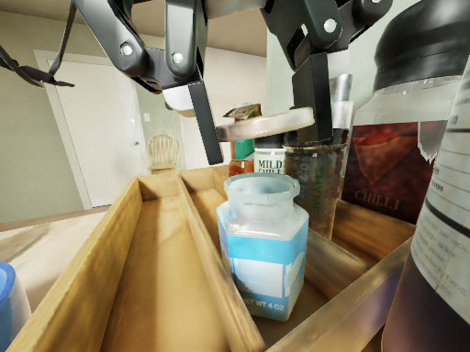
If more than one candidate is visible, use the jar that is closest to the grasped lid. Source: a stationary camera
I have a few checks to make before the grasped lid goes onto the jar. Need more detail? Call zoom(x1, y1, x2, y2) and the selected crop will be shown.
zoom(160, 90, 340, 270)
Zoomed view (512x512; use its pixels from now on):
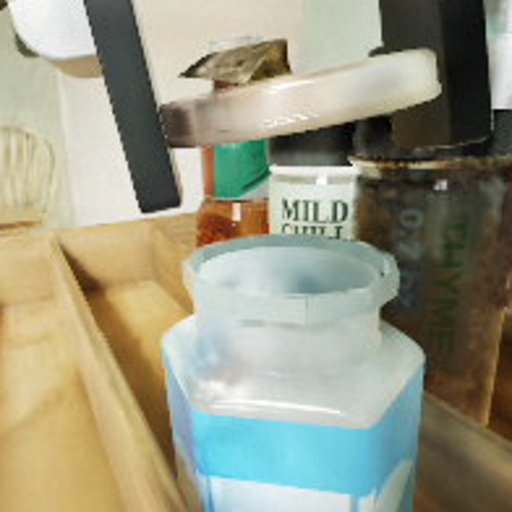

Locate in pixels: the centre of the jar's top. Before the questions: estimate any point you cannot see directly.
(286, 258)

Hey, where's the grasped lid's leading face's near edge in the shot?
(291, 133)

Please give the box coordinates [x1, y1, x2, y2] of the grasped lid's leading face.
[157, 92, 440, 150]

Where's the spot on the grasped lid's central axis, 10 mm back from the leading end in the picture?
(281, 63)

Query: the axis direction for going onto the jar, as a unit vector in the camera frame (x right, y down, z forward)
[0.04, 0.96, 0.27]

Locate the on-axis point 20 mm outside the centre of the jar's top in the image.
(286, 160)

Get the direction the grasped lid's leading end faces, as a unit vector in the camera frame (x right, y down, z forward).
[0.20, 0.93, 0.31]

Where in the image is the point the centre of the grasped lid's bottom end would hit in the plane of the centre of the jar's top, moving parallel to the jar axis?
(288, 258)

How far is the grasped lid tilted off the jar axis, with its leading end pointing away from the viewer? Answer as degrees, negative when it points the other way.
4

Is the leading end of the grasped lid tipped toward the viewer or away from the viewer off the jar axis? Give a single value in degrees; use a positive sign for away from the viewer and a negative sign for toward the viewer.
4

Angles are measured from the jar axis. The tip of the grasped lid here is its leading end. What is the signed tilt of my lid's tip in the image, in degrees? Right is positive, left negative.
8°

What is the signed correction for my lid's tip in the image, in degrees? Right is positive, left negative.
-8°

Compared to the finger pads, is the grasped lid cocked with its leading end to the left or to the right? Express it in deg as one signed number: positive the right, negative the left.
-1

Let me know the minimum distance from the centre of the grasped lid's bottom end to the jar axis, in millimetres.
0.4
